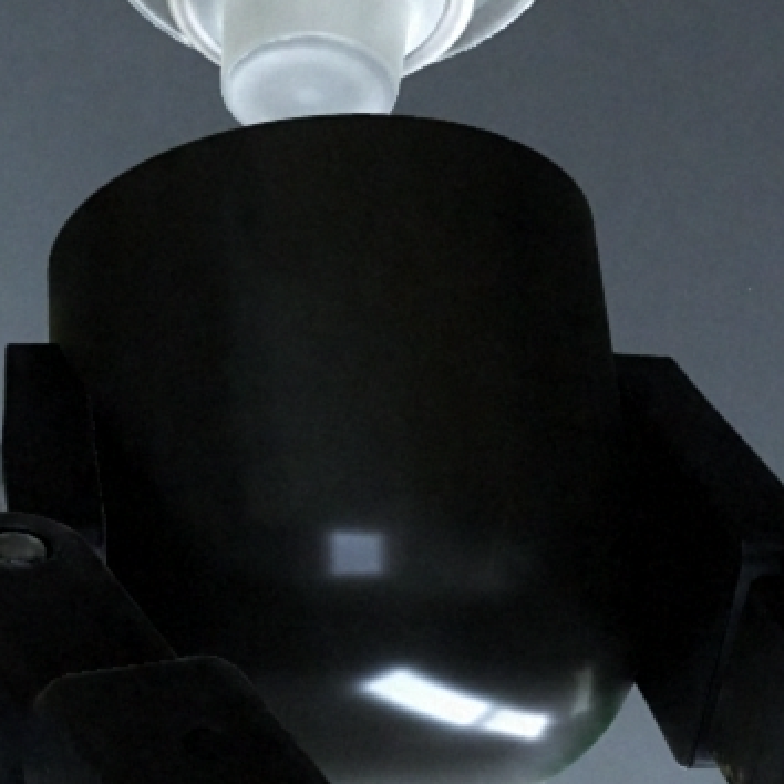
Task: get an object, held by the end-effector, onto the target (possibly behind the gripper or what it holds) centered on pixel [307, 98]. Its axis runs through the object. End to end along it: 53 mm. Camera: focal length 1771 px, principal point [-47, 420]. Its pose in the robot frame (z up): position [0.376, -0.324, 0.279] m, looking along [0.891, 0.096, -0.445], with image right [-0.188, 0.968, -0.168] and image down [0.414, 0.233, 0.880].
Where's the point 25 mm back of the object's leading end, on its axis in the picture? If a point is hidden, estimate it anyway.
[332, 503]

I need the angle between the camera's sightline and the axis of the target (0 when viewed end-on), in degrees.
52

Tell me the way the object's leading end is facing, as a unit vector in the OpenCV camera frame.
[0.02, -0.90, 0.43]

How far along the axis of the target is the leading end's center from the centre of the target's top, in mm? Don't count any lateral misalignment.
18.1 mm

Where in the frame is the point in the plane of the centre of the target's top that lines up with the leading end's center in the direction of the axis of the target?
[327, 118]

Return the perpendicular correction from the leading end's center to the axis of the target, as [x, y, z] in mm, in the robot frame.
[-2.2, -3.0, 0.0]

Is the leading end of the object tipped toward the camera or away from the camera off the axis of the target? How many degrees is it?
3 degrees toward

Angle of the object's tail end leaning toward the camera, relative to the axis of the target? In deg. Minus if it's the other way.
-3

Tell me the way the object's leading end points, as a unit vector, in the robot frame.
[0.00, -0.15, -0.99]

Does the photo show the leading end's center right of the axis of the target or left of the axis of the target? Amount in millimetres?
2.2 mm right

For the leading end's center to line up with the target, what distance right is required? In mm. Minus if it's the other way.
-2.2

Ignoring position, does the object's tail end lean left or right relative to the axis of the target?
Right

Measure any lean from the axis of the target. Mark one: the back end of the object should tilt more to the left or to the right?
left

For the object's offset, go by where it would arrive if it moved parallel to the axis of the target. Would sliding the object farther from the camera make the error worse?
Yes

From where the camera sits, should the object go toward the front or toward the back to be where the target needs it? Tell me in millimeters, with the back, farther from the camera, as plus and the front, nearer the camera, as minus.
-3.0 mm

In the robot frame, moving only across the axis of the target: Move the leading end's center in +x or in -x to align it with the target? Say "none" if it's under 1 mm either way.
-x

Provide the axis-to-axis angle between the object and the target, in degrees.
9
